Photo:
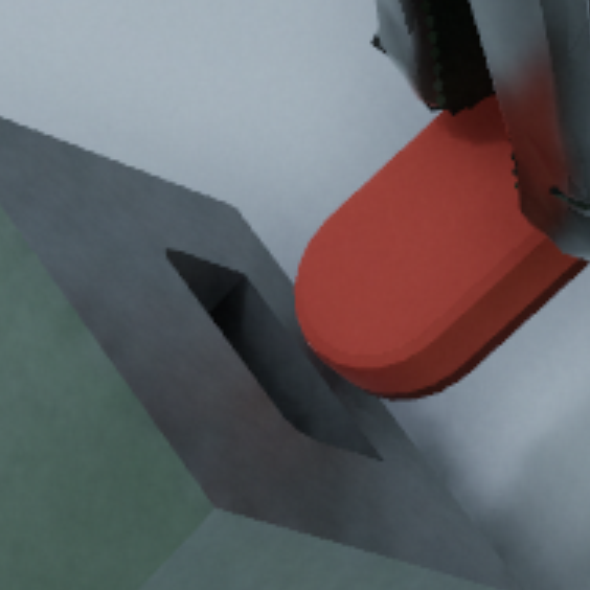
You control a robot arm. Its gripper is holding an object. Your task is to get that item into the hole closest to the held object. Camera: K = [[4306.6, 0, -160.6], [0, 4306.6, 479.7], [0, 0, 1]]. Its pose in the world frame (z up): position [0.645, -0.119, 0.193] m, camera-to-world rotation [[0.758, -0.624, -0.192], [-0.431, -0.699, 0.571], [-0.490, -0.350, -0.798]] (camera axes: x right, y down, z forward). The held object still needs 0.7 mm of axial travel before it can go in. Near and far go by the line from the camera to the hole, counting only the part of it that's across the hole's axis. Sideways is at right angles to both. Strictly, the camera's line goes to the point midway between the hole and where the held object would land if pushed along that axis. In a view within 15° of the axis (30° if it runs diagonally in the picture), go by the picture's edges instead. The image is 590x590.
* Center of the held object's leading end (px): (323, 359)
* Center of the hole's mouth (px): (269, 351)
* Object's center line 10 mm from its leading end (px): (480, 213)
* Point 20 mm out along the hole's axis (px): (563, 41)
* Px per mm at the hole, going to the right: 21.4
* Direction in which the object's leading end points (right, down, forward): [-0.71, 0.68, 0.20]
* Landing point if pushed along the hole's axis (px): (313, 370)
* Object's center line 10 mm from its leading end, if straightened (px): (467, 209)
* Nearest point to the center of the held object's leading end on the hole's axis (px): (280, 340)
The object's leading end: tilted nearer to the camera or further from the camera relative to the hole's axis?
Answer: Nearer
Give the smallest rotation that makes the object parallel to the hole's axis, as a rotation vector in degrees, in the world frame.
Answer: [1, -10, -3]
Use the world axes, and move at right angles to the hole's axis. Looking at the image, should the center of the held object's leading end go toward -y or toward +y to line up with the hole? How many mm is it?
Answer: 0 mm
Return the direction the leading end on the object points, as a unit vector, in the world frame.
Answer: [-1.00, -0.05, -0.05]
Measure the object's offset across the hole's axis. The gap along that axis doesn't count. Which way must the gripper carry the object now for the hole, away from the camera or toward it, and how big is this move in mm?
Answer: Toward the camera, 3 mm.
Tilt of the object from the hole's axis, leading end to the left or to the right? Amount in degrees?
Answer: Left, 3°
